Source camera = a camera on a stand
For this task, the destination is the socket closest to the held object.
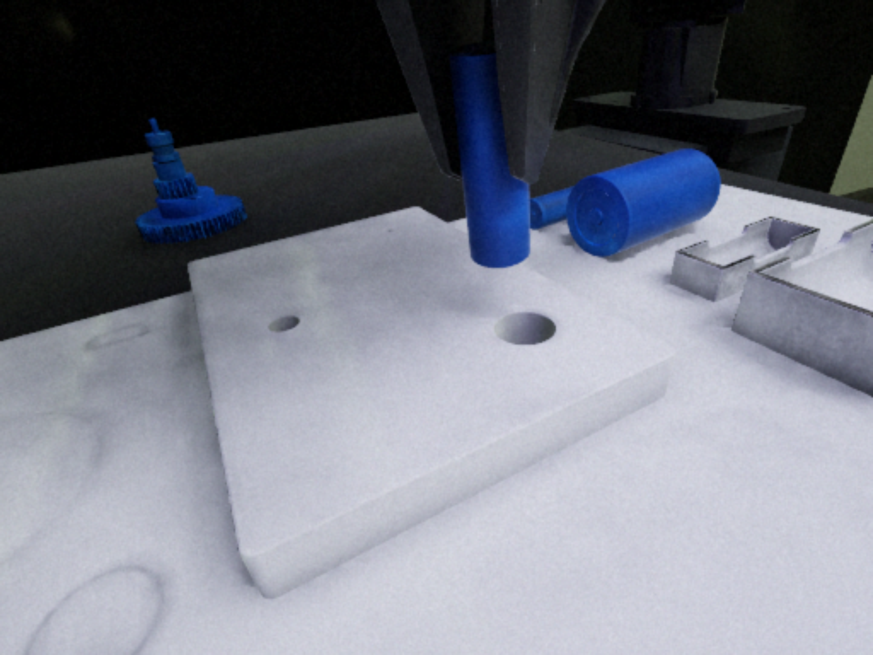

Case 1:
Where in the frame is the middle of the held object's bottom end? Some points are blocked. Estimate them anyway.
[500, 254]
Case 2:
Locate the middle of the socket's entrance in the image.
[524, 327]
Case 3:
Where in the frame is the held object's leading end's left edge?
[470, 255]
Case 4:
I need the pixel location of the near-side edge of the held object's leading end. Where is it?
[499, 269]
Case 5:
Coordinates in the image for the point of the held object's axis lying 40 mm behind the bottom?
[490, 92]
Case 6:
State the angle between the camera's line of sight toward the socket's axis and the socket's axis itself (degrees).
57 degrees
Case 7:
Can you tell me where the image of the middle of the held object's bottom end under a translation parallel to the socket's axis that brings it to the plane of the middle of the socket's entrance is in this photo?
[500, 315]
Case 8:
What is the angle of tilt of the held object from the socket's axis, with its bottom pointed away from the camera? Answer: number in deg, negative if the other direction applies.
5
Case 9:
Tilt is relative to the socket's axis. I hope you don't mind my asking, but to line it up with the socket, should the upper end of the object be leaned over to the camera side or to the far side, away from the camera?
Far side
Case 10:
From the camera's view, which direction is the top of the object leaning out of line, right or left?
Left
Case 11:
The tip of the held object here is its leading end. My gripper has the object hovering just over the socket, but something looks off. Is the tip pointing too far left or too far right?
Too far right.
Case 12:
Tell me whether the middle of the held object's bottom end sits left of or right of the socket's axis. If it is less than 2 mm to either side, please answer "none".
left
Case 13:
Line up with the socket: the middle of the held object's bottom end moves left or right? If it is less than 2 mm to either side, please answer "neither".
right
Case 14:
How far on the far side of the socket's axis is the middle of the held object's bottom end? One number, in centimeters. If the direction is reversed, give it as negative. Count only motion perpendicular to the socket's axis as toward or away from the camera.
0.60
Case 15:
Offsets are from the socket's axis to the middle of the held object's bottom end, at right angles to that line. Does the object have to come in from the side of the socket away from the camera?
Yes
